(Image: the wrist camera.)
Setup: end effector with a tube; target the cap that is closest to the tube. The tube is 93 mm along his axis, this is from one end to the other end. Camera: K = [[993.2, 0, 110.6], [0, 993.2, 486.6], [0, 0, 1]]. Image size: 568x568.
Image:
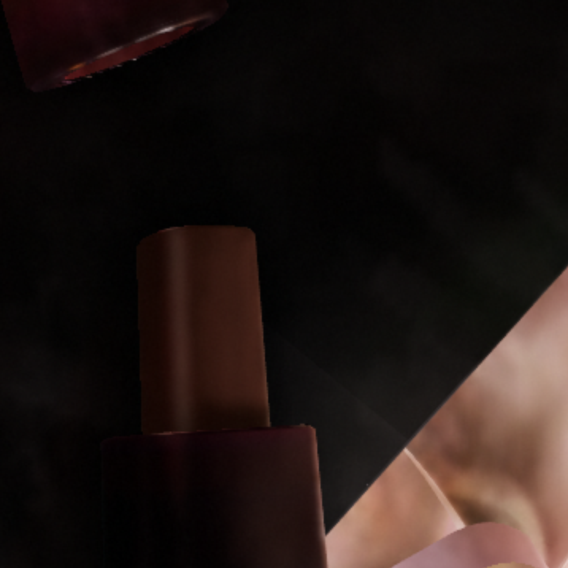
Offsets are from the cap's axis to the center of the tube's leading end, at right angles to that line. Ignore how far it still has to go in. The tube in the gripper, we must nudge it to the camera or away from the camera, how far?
To the camera, 3 mm.

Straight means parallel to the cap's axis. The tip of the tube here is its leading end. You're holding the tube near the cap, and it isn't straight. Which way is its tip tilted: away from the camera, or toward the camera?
away

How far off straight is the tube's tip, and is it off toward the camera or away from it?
17.0°, away from the camera

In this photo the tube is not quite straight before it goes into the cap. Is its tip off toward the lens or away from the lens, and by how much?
Away from the lens, 17.0°

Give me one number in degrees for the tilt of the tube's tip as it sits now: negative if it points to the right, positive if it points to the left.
-15.1°
